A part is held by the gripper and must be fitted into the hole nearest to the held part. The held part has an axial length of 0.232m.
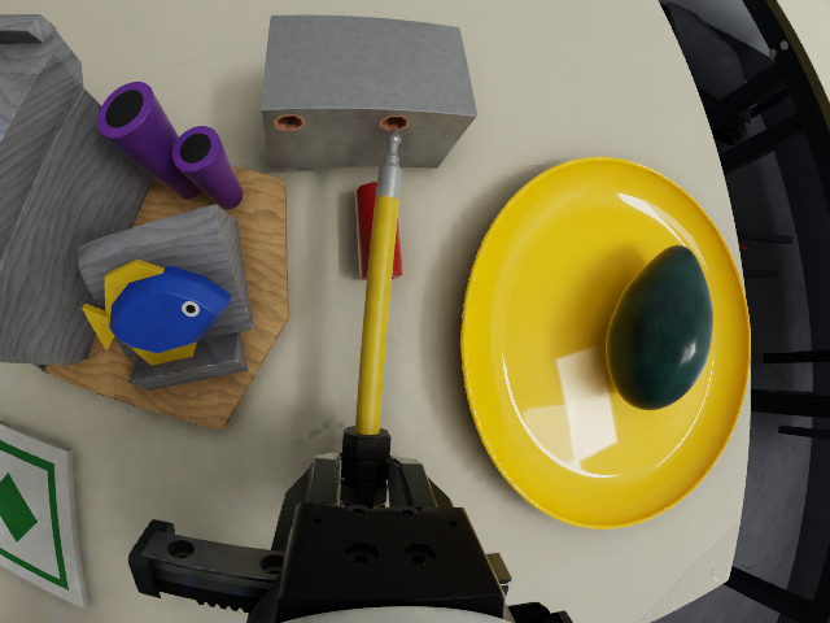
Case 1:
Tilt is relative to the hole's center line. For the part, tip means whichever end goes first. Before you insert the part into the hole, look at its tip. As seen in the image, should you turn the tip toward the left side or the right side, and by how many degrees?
The left side, 10 degrees

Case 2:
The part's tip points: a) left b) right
b

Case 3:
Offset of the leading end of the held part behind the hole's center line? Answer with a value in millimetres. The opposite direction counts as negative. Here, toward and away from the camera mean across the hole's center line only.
-0.3

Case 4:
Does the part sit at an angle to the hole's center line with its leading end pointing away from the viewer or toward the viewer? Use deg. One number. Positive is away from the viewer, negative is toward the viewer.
-3

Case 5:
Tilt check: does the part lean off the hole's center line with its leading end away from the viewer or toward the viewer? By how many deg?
3° toward

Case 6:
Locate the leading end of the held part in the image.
(394, 130)

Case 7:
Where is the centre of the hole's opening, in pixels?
(394, 123)

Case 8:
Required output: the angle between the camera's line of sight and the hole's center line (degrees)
59

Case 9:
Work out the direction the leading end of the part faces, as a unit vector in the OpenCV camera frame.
[0.09, -1.00, 0.03]

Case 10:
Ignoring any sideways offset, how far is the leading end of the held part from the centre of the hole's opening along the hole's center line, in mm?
3.5 mm

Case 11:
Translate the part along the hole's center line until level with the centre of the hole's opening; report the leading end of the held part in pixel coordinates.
(394, 123)

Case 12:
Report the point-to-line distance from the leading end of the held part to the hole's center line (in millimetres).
0.3
